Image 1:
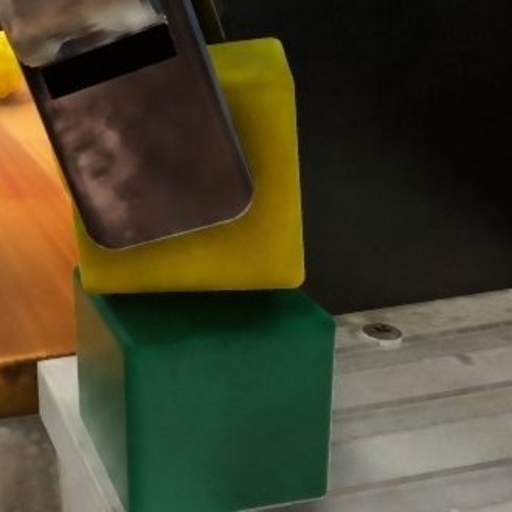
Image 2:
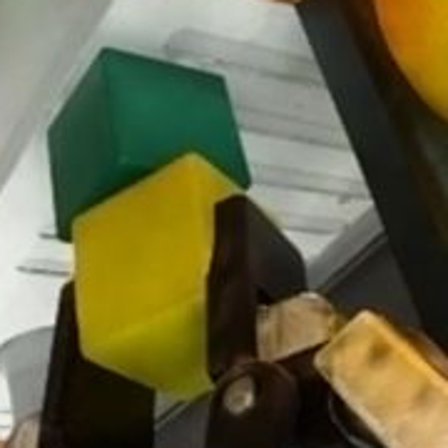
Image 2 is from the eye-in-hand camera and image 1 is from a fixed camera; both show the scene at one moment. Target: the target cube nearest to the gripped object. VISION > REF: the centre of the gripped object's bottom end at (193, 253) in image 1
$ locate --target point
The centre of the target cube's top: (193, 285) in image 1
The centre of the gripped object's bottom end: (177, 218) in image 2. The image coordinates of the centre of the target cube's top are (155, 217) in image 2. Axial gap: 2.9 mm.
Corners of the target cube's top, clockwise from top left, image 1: (71, 258), (244, 239), (342, 317), (128, 343)
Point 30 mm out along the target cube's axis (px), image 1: (196, 84)
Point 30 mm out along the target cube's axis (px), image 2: (184, 358)
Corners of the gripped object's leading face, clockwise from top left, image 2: (67, 217), (192, 146), (282, 217), (164, 276)
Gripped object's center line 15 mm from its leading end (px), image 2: (187, 285)
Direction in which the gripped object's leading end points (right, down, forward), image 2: [-0.14, -0.71, 0.69]
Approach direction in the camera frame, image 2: [-0.20, -0.75, 0.62]
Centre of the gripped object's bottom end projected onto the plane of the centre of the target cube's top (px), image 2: (174, 205)
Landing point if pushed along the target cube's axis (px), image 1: (193, 271)
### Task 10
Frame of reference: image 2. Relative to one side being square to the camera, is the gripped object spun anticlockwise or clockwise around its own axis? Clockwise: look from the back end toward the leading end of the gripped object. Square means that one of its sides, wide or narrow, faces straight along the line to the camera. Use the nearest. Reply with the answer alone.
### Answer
Anticlockwise
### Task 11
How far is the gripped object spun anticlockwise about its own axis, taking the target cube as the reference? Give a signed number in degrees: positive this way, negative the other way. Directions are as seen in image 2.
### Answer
-24
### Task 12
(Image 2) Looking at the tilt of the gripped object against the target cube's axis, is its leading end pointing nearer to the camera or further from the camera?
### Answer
Further
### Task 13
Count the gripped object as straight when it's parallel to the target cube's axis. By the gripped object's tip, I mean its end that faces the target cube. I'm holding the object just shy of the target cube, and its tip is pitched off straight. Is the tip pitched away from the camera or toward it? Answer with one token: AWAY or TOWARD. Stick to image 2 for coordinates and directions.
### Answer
AWAY
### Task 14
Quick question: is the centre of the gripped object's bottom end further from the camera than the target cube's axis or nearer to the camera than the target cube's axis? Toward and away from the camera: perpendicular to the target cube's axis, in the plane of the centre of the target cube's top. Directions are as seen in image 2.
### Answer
Nearer
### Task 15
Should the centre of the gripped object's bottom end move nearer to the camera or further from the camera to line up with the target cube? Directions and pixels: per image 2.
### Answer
Further
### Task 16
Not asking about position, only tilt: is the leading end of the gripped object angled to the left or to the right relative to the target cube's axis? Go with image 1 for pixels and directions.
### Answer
Right
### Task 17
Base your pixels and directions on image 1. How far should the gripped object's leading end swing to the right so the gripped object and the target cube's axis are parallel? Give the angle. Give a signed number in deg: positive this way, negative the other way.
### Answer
-6
